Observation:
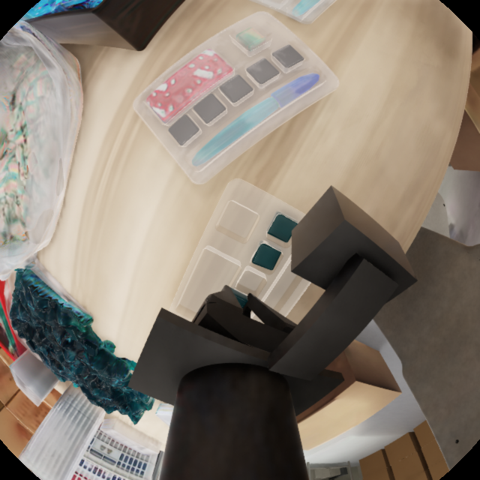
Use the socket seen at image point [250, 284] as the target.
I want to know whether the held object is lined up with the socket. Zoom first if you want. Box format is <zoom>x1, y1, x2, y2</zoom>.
<zoom>170, 240, 290, 360</zoom>
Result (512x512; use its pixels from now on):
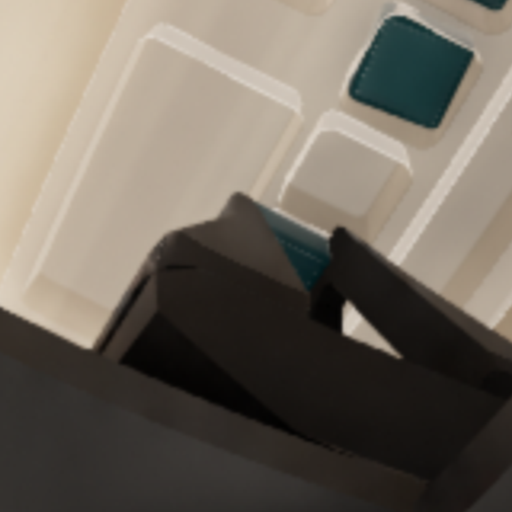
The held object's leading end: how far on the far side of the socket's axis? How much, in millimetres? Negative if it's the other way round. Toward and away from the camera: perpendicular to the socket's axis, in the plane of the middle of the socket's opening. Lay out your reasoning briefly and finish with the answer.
Leading end at [266, 250], socket at [344, 191]
Gap along the axis ≈ 3.6 mm
Pushed straight in, it lands at [268, 242]
Its miss has a component of 59.9 px further from the camera
Scale that way ≈ 4.08 px/mm
Offset = 59.9 / 4.08 = 14.7 mm
Answer: 14.7
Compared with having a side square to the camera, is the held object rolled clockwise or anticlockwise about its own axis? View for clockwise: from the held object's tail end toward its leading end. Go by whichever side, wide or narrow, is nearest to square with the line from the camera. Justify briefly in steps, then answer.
Across its leading end, its midline runs from [224, 229] to [307, 271]
Square to the camera, that would run from [218, 247] to [314, 253]
So it's rolled about 27° clockwise
Answer: Clockwise
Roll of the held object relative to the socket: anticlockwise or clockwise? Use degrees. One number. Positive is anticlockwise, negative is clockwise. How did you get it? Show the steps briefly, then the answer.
Across its leading end, its midline runs from [224, 229] to [307, 271]
Matched to the socket, that would run from [223, 231] to [308, 269]
So it's rolled about 3° clockwise
Answer: -3
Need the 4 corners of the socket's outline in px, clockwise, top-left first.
[322, 123], [419, 171], [363, 255], [270, 210]
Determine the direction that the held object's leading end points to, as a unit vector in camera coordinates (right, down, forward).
[0.00, -0.29, 0.96]
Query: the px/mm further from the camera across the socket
4.2
